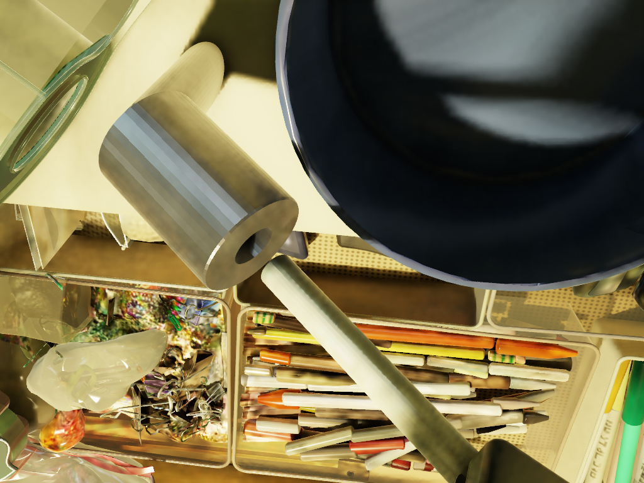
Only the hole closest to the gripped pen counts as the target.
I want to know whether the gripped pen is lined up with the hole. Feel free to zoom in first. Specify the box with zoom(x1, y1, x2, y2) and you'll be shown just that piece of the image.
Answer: zoom(200, 180, 360, 340)
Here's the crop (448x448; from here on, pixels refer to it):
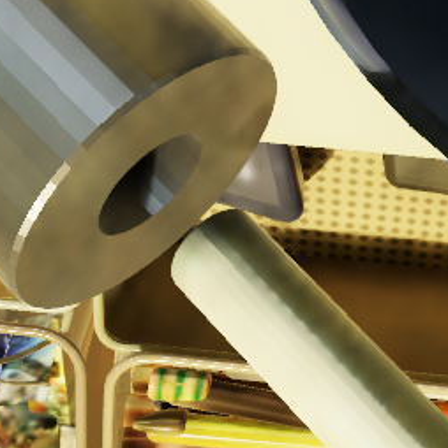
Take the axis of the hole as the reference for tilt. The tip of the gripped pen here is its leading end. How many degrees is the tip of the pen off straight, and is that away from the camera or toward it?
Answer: 9°, away from the camera
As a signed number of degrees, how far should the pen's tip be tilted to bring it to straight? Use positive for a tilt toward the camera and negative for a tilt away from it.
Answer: +9°
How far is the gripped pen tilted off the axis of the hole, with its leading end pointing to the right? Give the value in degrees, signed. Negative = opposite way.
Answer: +1
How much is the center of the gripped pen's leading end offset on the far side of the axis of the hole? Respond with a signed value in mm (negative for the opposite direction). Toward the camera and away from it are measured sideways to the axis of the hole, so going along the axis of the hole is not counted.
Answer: +3.3
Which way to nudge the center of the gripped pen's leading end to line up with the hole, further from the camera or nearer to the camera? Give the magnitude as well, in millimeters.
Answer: 3.3 mm nearer
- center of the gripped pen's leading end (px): (208, 244)
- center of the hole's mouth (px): (150, 185)
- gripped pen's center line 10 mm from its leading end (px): (286, 327)
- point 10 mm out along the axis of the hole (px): (234, 270)
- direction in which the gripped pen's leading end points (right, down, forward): [-0.63, -0.62, 0.46]
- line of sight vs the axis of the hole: 68°
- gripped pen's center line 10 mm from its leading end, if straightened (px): (293, 331)
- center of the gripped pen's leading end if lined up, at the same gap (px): (199, 234)
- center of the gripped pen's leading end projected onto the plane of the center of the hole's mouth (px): (160, 196)
